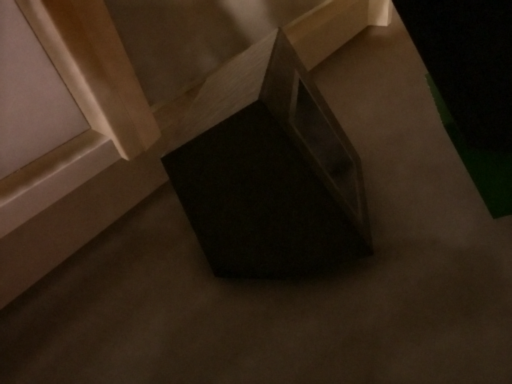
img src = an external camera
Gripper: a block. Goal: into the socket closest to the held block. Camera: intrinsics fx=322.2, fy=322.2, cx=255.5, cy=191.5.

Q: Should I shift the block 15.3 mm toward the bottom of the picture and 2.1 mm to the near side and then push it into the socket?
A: No. That move goes the wrong way. Swing the block's rear end 5° to the far side, pivoting on its leading end. Shift the block 15.3 mm toward the top of the picture and 2.1 mm to the near side. Then guide it straight in.
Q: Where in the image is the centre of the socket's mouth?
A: (329, 147)
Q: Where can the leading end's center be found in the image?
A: (458, 147)
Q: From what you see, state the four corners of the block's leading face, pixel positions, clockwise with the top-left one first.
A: (424, 74), (469, 161), (493, 219), (443, 126)
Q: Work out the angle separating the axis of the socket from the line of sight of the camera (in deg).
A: 75°
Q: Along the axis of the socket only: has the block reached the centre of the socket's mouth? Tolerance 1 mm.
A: No
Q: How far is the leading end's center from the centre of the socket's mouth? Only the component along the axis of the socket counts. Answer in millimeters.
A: 34.2 mm
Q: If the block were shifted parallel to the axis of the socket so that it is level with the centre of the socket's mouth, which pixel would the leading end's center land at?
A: (348, 188)
